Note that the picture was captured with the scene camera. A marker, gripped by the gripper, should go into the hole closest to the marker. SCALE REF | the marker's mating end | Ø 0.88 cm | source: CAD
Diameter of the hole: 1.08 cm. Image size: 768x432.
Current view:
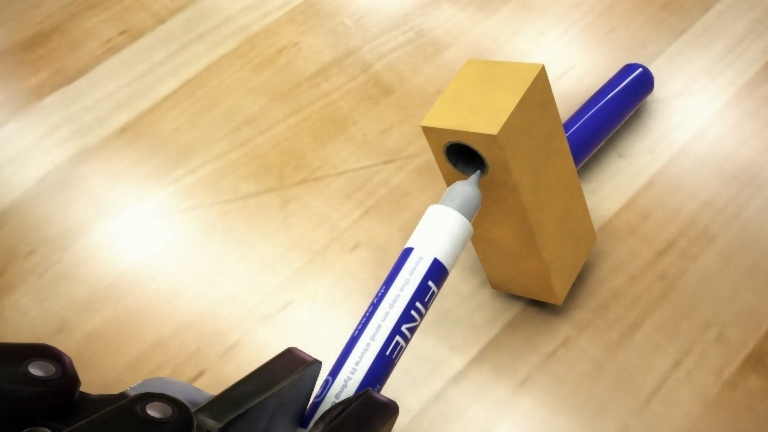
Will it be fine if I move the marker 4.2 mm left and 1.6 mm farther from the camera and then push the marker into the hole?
No. Tilt the marker's rear end 3° left and 5° closer to the camera, pivoting on its leading end. Then make that move, and guide it straight in.
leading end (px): (479, 171)
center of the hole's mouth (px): (465, 159)
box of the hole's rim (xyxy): [445, 143, 485, 175]
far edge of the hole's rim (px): (458, 170)
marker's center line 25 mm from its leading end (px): (429, 256)
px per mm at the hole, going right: 4.2
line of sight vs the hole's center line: 56°
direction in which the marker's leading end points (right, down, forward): [0.49, -0.77, 0.40]
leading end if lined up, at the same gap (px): (462, 164)
